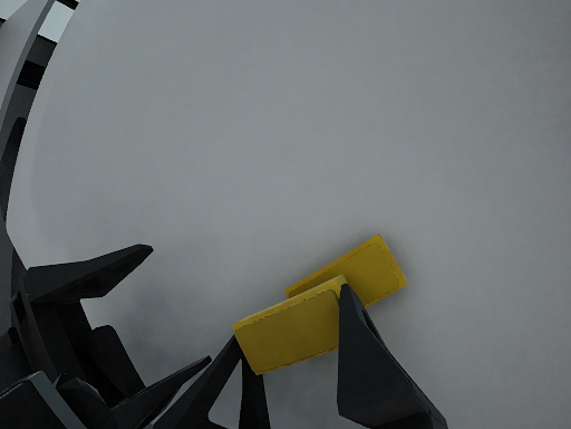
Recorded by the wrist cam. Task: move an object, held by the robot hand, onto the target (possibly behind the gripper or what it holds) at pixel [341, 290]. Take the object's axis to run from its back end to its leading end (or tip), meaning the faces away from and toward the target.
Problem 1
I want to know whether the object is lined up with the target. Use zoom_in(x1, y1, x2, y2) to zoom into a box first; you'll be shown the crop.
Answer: zoom_in(190, 149, 470, 429)
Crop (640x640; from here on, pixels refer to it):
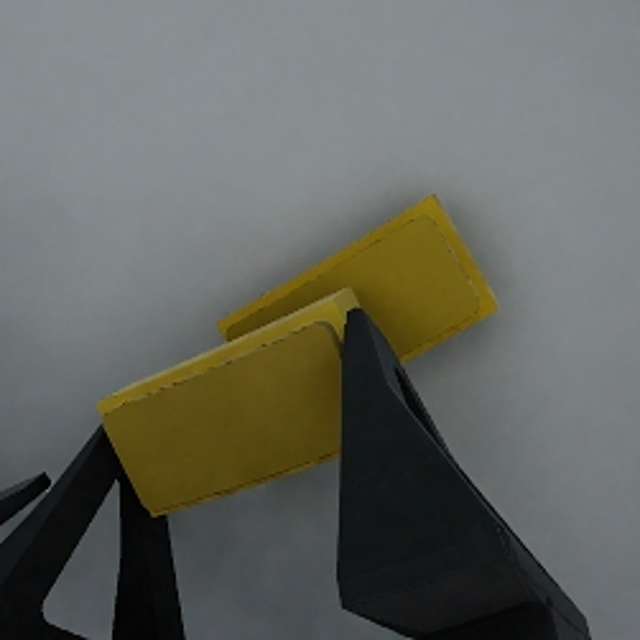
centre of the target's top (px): (347, 323)
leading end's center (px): (261, 396)
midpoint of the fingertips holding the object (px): (239, 379)
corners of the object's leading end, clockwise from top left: (132, 383), (350, 285), (408, 405), (184, 488)
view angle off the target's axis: 15.2°
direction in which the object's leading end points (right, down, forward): [0.36, 0.05, 0.93]
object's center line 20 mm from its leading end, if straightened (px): (233, 422)
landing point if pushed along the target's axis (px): (264, 394)

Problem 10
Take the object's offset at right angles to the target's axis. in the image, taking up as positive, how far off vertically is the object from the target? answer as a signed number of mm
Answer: -19 mm

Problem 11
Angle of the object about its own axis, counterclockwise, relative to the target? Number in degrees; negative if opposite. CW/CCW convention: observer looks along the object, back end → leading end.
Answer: -4.0
